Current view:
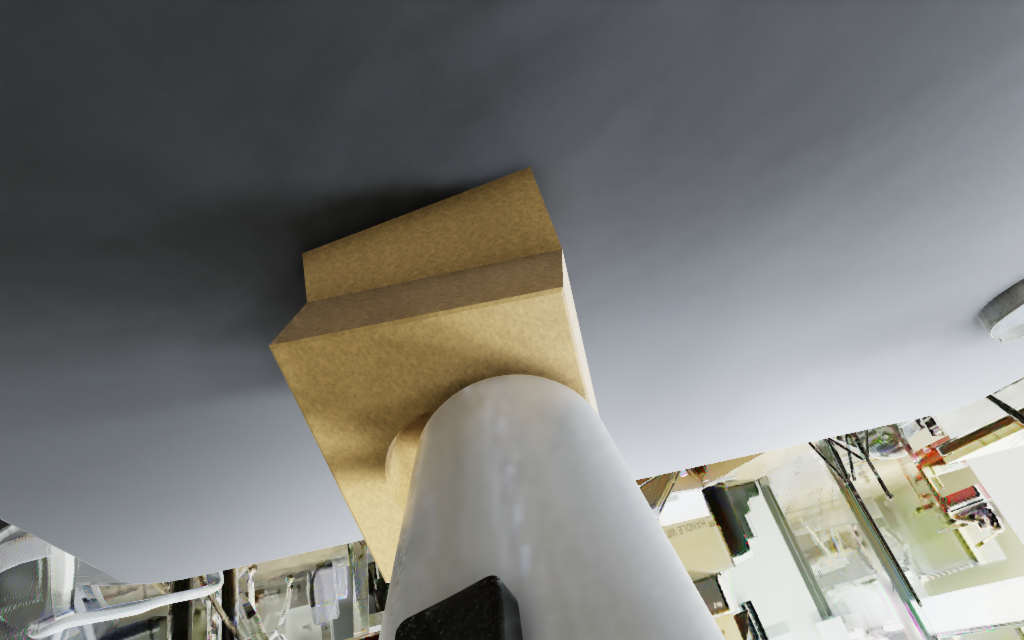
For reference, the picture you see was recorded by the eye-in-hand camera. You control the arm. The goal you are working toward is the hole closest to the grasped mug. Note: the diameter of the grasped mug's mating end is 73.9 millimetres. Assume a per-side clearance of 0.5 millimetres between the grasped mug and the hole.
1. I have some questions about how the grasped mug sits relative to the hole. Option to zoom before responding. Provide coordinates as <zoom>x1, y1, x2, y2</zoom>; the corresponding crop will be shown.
<zoom>360, 160, 840, 640</zoom>
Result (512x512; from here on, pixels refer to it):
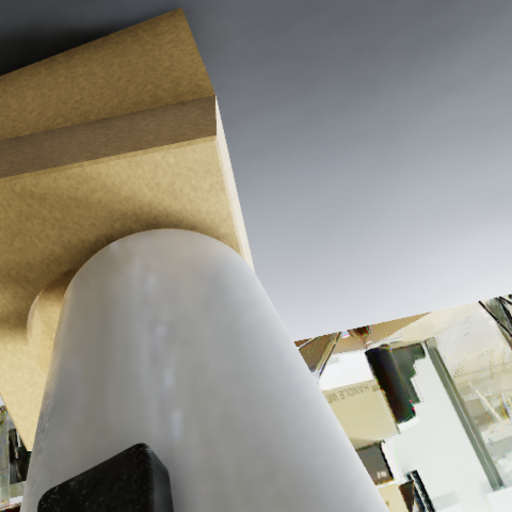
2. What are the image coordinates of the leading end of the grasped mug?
(163, 317)
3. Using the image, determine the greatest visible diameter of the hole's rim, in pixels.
196 px
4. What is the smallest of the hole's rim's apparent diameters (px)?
149 px
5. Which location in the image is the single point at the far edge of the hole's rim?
(115, 409)
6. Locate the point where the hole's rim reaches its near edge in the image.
(133, 260)
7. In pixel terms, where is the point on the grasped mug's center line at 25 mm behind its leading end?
(170, 363)
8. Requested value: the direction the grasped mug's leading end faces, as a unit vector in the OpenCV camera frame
[-0.09, -0.36, 0.93]
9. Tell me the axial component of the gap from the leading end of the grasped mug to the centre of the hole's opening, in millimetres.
9.1 mm
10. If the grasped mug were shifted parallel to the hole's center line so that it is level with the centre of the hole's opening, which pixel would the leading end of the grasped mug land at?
(164, 300)
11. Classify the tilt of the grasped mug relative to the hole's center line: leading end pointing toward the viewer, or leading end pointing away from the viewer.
Away
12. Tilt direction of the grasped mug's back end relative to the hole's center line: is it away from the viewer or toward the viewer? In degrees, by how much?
Toward, 7°
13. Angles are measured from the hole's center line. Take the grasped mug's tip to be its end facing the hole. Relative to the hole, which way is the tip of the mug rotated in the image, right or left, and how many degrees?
Left, 8 degrees
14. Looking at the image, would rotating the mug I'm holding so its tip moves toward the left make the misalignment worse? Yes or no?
Yes
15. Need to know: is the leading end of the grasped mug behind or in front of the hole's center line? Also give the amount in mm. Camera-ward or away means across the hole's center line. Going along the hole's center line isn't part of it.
In front, 21.6 mm
